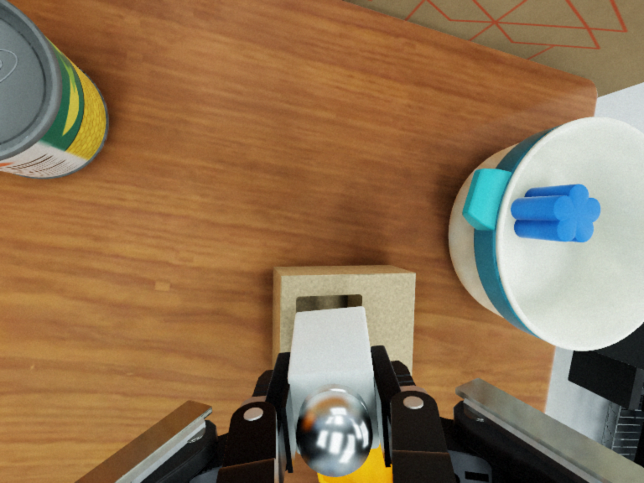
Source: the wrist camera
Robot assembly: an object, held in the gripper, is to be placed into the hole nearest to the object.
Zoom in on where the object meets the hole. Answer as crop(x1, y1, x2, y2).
crop(250, 213, 520, 483)
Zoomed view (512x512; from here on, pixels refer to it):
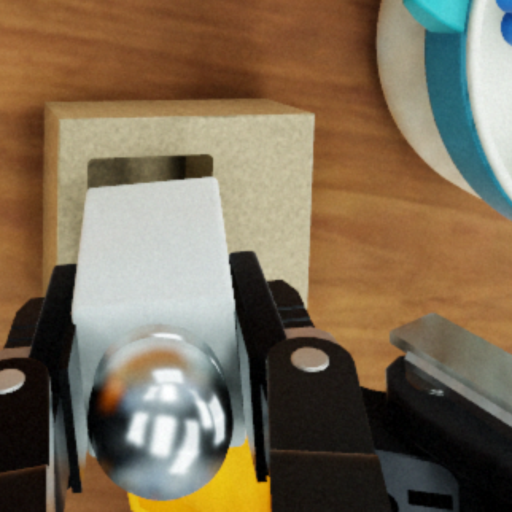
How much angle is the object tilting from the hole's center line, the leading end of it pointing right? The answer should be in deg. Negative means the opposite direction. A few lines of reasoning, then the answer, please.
Leading end at (157, 244)
50 mm back along its center line: (159, 345)
If it were straight, that would be at (228, 332)
The difference has a component of 66.7 px left
At about 4.88 px/mm, that's 66.7 / 4.88 = 13.7 mm
Its tail end leans asin(13.7 / 50) = 16° that way, so its leading end points right
Answer: 16
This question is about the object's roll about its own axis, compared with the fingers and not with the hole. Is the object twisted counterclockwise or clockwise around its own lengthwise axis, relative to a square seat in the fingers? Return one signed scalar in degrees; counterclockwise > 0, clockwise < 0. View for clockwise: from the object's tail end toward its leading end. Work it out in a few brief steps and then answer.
Across its leading end, its midline runs from (92, 250) to (222, 238)
Square in the fingers, that would run from (92, 249) to (222, 239)
So it's rolled about 1° counterclockwise
Answer: 1
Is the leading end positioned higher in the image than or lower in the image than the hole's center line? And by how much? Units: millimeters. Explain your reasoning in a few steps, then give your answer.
Leading end at (157, 244), hole at (150, 220)
Gap along the axis ≈ 12.4 mm
Pushed straight in, it lands at (145, 229)
Its miss has a component of 8.8 px down in the image
Scale that way ≈ 3.4 px/mm
Offset = 8.8 / 3.4 = 2.6 mm
Answer: Lower, 2.6 mm
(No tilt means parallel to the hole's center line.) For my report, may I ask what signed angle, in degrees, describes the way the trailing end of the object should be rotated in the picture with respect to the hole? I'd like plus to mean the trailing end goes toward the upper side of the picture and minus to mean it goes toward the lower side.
+2°
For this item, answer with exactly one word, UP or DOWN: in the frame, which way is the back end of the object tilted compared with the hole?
DOWN
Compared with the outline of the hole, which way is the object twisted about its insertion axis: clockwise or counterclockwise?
It's twisted counterclockwise.
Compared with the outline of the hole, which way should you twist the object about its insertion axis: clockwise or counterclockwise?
Twist it clockwise.
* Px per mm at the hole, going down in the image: 3.4
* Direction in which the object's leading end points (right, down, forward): [0.03, -0.11, 0.99]
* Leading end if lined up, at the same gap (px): (163, 234)
